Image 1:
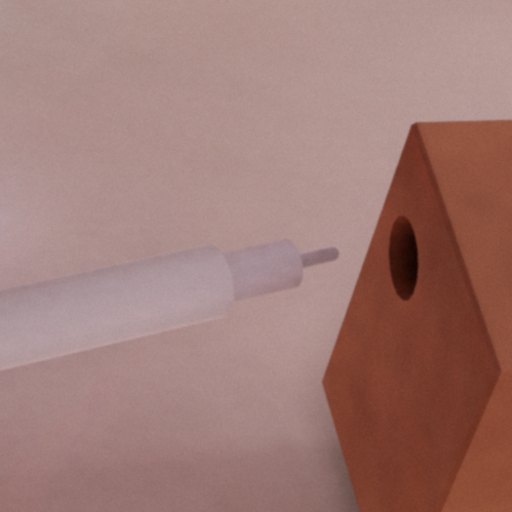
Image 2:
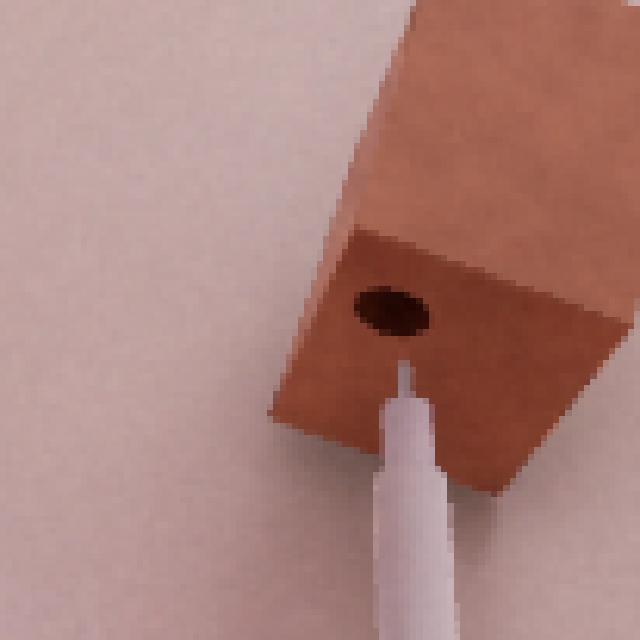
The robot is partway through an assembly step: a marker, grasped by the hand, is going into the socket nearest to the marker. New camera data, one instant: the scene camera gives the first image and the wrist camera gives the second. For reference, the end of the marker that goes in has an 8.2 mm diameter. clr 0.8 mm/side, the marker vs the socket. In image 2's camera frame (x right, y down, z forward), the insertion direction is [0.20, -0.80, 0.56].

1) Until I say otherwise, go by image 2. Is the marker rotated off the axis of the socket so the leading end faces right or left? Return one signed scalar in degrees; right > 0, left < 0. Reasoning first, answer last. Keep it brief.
Leading end at (403, 363)
30 mm back along its center line: (415, 597)
If it were straight, that would be at (343, 590)
The difference has a component of 71.6 px right
At about 9.37 px/mm, that's 71.6 / 9.37 = 7.6 mm
Its back end leans asin(7.6 / 30) = 15° that way, so its leading end points left
Answer: -15
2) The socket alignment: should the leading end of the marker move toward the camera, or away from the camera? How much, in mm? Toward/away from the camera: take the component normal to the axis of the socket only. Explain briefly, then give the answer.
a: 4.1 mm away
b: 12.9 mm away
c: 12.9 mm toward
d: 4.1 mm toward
Image 2: leading end at (403, 363), socket at (392, 312)
Image 1: leading end at (338, 252), socket at (403, 258)
Let g be the gap along the axis, d the offset away from image 2's camera, and s the offset to the right in image 2
s ≈ 2.9 mm
In image 2 it looks 5.4 mm out along the axis: 0.82 g + 0.58 d - 0.01 s = 5.4
In image 1 it looks -1.0 mm across the axis (down is positive): 0.73 d + 0.69 s = -1.0
Solving: g = 9.5 mm, d = -4.1 mm
Answer: a
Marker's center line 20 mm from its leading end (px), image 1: (180, 288)
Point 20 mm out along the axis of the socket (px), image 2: (354, 448)
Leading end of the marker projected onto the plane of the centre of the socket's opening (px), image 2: (420, 300)
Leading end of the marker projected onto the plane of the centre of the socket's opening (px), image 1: (417, 248)
